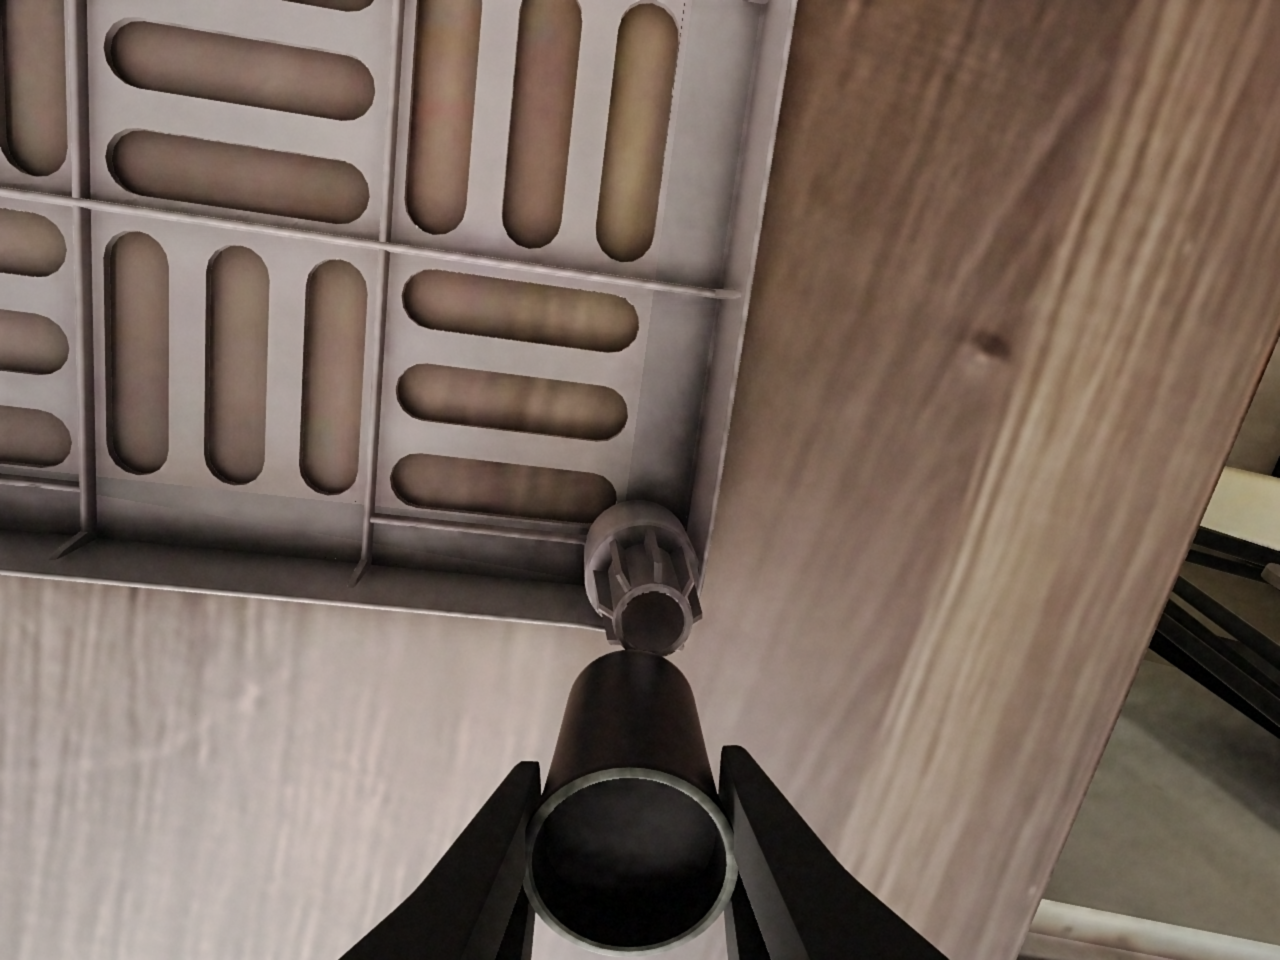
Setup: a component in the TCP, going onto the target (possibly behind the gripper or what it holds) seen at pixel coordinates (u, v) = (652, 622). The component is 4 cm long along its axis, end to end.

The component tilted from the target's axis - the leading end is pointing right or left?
right
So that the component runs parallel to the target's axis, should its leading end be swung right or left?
left
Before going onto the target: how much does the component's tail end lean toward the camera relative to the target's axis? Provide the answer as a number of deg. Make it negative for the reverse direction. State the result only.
1.2
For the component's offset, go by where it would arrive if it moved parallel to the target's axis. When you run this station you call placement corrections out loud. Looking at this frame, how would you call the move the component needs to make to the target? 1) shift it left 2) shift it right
2
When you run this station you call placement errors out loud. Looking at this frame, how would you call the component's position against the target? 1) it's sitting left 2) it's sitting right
1
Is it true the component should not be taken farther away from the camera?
Yes
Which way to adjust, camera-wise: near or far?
Near.
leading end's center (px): [631, 704]
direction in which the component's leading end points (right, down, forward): [0.00, -0.21, 0.98]
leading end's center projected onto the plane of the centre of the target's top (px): [630, 700]
